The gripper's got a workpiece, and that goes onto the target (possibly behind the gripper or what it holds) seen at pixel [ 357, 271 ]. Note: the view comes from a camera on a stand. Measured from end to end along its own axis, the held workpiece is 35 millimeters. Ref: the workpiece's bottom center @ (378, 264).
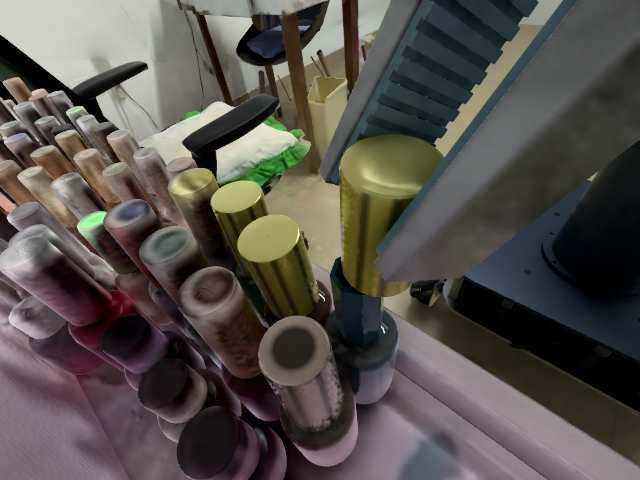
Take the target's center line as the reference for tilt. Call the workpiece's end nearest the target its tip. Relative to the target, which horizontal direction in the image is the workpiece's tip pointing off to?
Left

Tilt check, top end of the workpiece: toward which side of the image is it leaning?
Right

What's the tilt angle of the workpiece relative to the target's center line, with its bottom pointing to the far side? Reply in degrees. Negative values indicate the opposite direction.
4.2

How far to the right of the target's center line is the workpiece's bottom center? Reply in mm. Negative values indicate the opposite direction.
6

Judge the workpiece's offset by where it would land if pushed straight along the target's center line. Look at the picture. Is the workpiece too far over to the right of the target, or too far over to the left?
right

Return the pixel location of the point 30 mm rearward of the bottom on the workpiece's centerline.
(389, 182)

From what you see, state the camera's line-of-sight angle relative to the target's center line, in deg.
37.3°

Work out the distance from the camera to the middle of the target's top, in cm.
8.9 cm

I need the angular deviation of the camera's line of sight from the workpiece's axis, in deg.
34.7°

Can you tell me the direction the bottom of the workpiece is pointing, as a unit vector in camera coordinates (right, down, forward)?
[0.07, 0.63, 0.77]

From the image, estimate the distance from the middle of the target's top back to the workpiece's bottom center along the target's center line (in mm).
3 mm

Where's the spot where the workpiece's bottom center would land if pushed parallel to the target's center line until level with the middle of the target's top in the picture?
(378, 270)

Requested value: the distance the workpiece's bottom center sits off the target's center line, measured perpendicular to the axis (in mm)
6 mm
